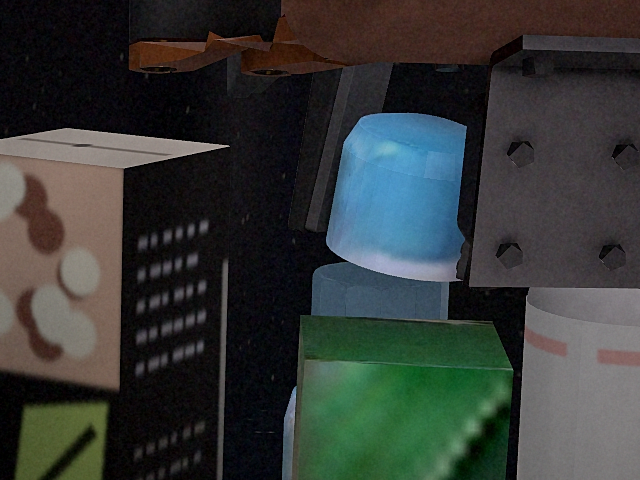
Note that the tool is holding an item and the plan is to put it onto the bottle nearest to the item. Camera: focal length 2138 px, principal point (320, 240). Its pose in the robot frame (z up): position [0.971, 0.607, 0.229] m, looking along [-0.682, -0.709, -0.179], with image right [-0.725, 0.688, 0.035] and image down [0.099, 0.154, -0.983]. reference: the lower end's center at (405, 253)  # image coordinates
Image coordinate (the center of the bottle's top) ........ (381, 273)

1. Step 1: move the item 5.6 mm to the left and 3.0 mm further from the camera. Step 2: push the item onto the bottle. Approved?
Not yet. Tilt the item's top 8° to the left and 7° further from the camera, pivoting on its lower end. Then make that move, and slide it straight on.
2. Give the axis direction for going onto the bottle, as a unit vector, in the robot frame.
[0.00, 0.00, -1.00]
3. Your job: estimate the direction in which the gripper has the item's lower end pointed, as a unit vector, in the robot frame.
[0.01, -0.18, -0.98]
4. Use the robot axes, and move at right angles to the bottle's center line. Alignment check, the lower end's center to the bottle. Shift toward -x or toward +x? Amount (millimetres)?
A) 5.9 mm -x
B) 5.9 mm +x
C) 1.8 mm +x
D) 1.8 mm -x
C
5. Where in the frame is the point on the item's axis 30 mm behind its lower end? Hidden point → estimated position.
(427, 133)
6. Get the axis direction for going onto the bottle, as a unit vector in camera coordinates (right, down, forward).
[-0.03, 0.98, 0.18]
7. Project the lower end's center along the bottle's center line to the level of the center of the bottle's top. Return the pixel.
(404, 277)
